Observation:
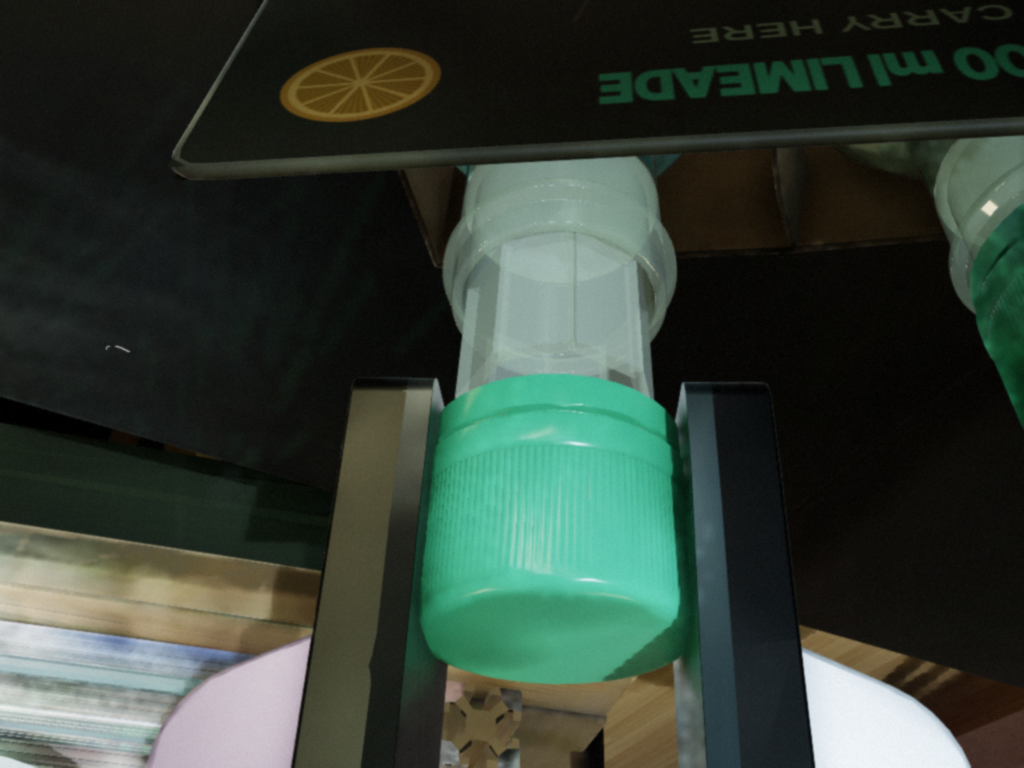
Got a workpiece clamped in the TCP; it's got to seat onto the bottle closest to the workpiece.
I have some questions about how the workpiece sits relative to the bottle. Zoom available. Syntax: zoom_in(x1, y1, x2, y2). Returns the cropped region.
zoom_in(340, 260, 780, 700)
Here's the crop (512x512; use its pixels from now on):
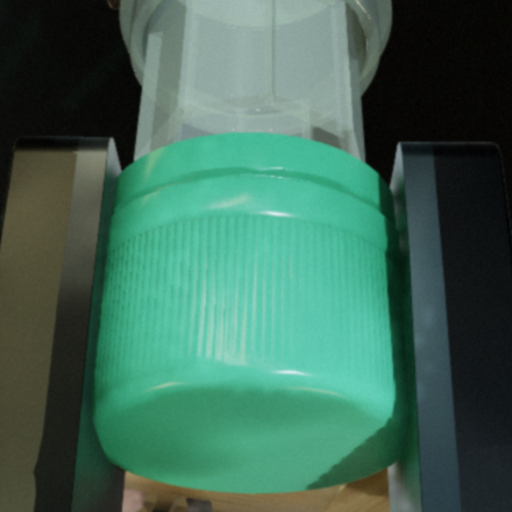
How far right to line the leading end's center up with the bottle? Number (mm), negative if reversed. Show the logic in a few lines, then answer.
Leading end at (249, 216), bottle at (251, 174)
Gap along the axis ≈ 4.0 mm
Pushed straight on, it lands at (249, 179)
Its miss has a component of 1.3 px left
Scale that way ≈ 11.59 px/mm
Offset = 1.3 / 11.59 = 0.1 mm
=> 0.1
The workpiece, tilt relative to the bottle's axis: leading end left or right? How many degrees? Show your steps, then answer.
Leading end at (249, 216)
10 mm back along its center line: (248, 325)
If it were straight, that would be at (246, 318)
The difference has a component of 1.8 px right
At about 12.8 px/mm, that's 1.8 / 12.8 = 0.1 mm
Its rear end leans asin(0.1 / 10) = 1° that way, so its leading end points left
=> Left, 1°
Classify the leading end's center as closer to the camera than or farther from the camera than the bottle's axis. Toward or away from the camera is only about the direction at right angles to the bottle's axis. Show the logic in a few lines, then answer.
Leading end at (249, 216), bottle at (251, 174)
Gap along the axis ≈ 4.0 mm
Pushed straight on, it lands at (249, 179)
Its miss has a component of 5.4 px farther from the camera
Scale that way ≈ 7.44 px/mm
Offset = 5.4 / 7.44 = 0.7 mm
=> Farther
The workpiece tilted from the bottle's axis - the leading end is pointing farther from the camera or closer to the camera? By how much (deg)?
Closer, 6°
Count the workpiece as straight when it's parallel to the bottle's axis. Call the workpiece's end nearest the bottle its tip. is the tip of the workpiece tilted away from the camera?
no
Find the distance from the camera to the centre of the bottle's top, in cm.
9.1 cm
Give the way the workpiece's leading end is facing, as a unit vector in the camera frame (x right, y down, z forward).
[0.03, -0.81, 0.58]
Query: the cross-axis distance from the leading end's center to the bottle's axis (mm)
0.7 mm
